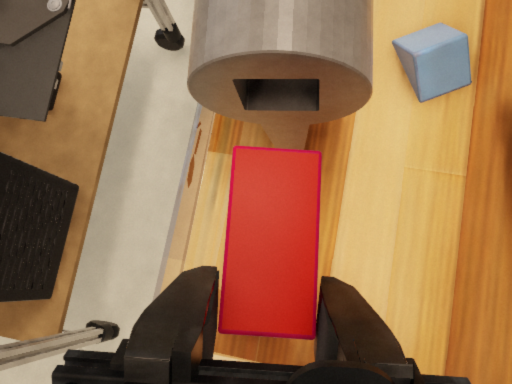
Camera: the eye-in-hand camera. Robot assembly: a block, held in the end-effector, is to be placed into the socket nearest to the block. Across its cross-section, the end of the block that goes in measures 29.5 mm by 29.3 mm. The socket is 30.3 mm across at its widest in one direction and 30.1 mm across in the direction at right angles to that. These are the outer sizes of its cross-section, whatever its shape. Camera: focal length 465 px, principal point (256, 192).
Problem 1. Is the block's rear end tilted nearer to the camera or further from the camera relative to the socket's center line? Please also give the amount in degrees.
3.0° nearer

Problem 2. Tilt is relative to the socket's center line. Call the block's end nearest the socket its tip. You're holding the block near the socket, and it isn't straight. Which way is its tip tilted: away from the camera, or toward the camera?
away

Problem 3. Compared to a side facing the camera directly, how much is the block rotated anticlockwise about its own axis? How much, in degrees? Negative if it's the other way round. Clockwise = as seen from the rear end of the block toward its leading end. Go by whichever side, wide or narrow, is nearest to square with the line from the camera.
-1.6

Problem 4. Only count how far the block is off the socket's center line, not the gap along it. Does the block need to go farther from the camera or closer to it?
Farther from the camera, by 3 mm.

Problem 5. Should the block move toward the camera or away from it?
away

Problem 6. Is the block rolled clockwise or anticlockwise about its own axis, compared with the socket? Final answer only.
Clockwise

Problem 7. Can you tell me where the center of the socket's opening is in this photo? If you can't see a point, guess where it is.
(278, 96)

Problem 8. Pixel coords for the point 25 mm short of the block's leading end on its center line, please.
(271, 229)

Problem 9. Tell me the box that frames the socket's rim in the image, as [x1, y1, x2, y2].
[231, 78, 319, 110]

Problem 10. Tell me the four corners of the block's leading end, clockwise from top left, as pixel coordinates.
(232, 144), (322, 149), (311, 174), (236, 169)

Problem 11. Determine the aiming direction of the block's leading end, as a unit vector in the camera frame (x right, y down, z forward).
[0.07, -0.97, 0.24]

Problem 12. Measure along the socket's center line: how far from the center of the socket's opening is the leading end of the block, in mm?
26 mm

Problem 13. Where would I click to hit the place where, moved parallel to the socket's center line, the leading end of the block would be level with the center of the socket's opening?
(279, 93)

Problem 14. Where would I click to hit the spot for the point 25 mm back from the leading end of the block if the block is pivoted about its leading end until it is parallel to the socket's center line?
(272, 229)

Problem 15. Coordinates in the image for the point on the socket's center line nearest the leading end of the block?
(275, 162)
